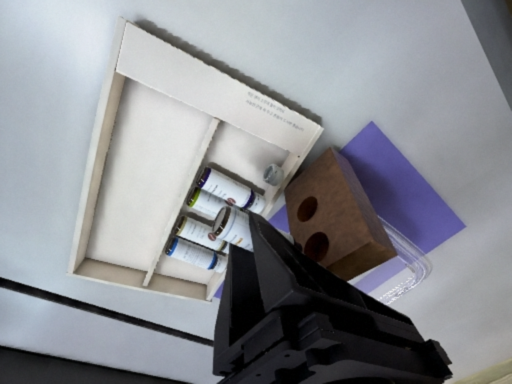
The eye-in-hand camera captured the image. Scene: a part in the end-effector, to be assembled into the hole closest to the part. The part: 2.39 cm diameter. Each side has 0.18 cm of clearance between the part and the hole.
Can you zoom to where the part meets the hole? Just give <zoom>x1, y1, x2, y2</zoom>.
<zoom>170, 140, 370, 340</zoom>
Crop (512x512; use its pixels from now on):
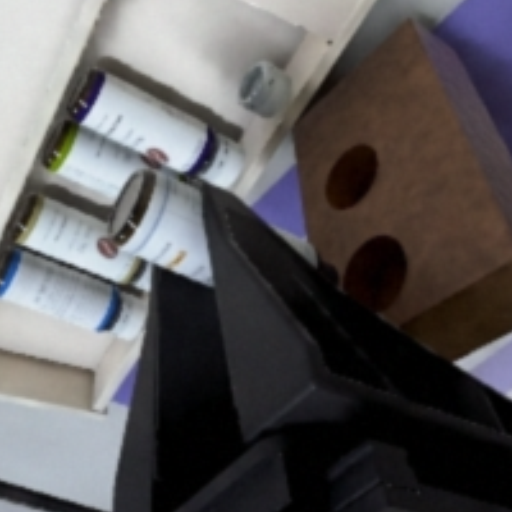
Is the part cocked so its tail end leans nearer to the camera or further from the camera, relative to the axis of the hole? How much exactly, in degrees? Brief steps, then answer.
Leading end at [320, 290]
50 mm back along its center line: [186, 230]
If it were straight, that would be at [190, 229]
The difference has a component of 3.7 px further from the camera
At about 1.43 px/mm, that's 3.7 / 1.43 = 2.6 mm
Its tail end leans asin(2.6 / 50) = 3° that way, so its leading end points nearer to the camera
=> 3° further
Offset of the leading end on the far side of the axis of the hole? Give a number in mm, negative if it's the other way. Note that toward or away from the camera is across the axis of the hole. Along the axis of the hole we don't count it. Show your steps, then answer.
Leading end at [320, 290], hole at [373, 275]
Gap along the axis ≈ 14.2 mm
Pushed straight in, it lands at [353, 305]
Its miss has a component of 6.5 px further from the camera
Scale that way ≈ 2.12 px/mm
Offset = 6.5 / 2.12 = 3.1 mm
=> +3.1
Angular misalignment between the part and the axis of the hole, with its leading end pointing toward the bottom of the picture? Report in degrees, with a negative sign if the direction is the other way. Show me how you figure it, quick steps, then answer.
Leading end at [320, 290]
50 mm back along its center line: [186, 230]
If it were straight, that would be at [190, 229]
The difference has a component of 3.0 px toward the bottom of the picture
At about 3.53 px/mm, that's 3.0 / 3.53 = 0.8 mm
Its tail end leans asin(0.8 / 50) = 1° that way, so its leading end points toward the top of the picture
=> -1
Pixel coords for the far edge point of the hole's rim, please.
[347, 264]
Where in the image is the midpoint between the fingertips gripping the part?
[197, 217]
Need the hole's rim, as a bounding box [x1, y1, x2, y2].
[342, 235, 406, 317]
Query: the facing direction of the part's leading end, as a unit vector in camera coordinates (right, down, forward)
[0.83, 0.43, 0.34]
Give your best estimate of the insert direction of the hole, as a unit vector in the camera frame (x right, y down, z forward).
[0.81, 0.45, 0.38]
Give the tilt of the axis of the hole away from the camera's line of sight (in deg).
49
